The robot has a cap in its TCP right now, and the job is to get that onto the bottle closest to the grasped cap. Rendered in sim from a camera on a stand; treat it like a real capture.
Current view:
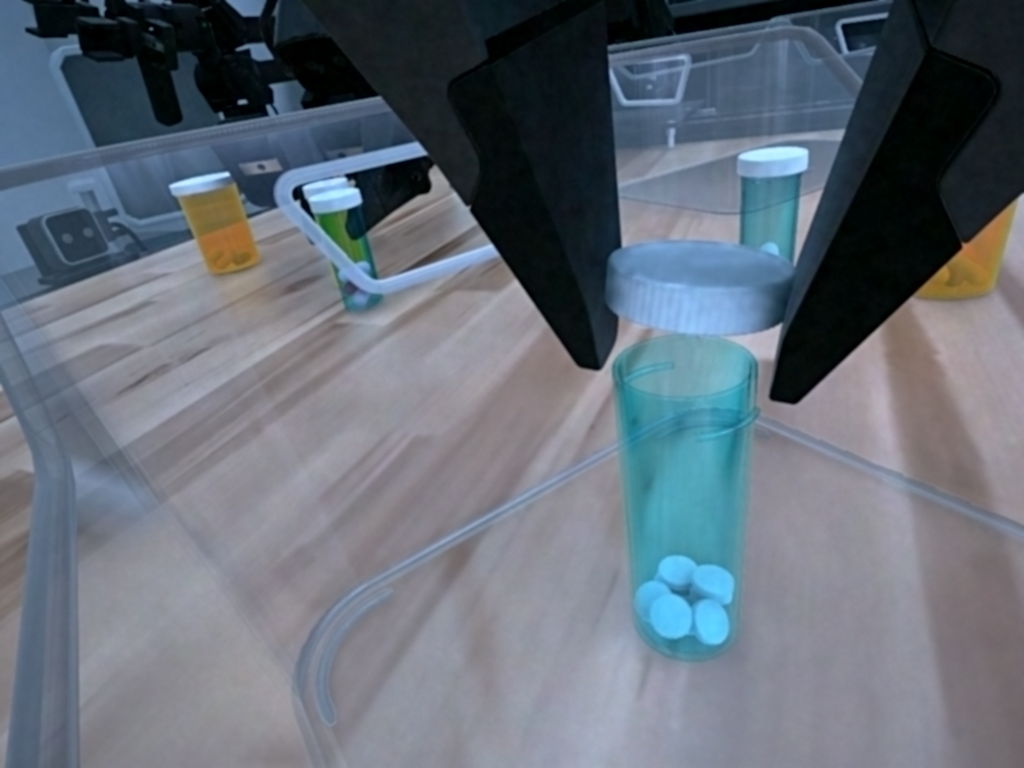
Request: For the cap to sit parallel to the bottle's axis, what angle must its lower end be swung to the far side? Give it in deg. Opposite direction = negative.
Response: 3

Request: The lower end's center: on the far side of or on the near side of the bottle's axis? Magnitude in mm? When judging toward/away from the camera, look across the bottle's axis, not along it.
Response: 2.1 mm to the near side

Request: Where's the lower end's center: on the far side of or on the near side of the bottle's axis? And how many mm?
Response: 2.1 mm to the near side

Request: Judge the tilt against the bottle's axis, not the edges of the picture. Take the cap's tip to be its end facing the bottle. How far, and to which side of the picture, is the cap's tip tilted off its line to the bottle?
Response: 7° to the left

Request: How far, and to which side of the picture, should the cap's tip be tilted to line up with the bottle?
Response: 7° to the right
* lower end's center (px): [693, 303]
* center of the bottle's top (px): [682, 363]
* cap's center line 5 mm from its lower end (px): [697, 271]
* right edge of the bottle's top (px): [758, 362]
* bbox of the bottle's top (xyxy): [611, 333, 758, 399]
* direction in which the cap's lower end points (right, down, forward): [0.01, 0.89, 0.46]
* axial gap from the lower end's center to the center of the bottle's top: 11.2 mm
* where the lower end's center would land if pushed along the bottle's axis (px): [693, 369]
